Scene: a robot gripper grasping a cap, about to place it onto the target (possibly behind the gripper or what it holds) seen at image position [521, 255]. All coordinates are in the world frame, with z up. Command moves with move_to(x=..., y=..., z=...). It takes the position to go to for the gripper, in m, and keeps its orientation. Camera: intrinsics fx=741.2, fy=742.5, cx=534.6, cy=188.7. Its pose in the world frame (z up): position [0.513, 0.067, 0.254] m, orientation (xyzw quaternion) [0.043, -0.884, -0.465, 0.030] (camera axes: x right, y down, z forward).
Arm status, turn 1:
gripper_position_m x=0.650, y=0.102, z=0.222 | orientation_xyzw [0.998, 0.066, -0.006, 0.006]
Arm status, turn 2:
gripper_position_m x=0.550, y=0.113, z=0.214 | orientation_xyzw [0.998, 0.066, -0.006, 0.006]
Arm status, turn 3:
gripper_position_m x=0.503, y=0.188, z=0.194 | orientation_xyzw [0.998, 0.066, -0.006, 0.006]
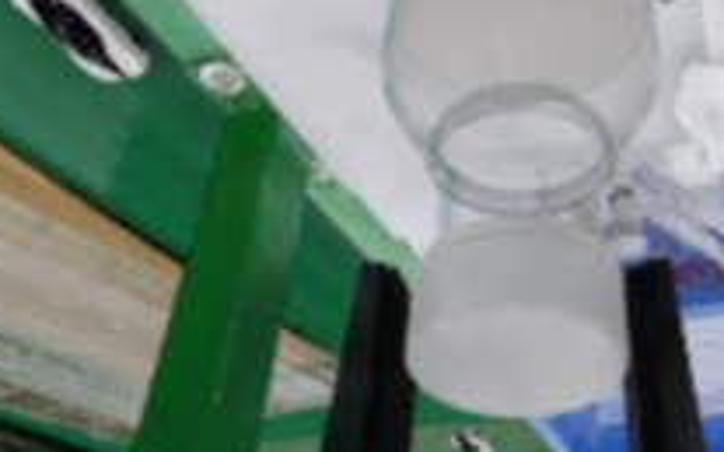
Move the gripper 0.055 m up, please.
move_to(x=0.503, y=0.188, z=0.249)
